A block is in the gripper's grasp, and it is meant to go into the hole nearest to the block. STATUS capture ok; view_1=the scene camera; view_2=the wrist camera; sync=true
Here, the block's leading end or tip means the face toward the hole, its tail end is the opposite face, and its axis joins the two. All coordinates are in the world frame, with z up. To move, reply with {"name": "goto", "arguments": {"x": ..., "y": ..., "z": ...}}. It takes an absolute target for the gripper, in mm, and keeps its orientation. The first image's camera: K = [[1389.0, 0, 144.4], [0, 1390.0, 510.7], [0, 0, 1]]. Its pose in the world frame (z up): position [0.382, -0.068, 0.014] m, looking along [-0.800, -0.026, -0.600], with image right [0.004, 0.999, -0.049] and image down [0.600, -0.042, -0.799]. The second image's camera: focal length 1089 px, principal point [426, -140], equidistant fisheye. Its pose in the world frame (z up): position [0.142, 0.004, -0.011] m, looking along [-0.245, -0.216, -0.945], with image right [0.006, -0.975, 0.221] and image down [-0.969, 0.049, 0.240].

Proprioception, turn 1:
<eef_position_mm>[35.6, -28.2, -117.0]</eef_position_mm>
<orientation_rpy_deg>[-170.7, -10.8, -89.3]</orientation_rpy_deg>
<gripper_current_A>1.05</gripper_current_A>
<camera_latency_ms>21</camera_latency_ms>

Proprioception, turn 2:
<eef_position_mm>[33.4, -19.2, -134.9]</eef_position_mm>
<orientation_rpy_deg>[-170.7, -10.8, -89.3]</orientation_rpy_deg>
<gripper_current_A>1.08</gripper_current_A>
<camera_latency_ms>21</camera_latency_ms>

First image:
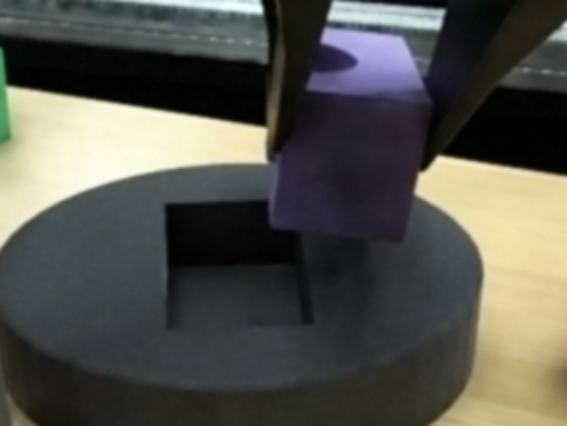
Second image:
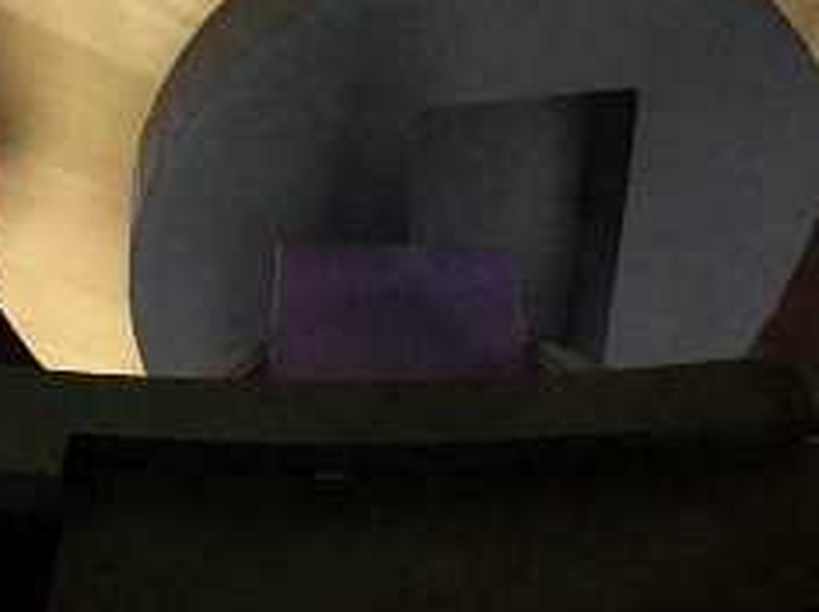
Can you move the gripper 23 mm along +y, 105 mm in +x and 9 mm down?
{"name": "goto", "arguments": {"x": 138.4, "y": 3.8, "z": -143.9}}

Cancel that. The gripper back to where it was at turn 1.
{"name": "goto", "arguments": {"x": 35.6, "y": -28.2, "z": -117.0}}
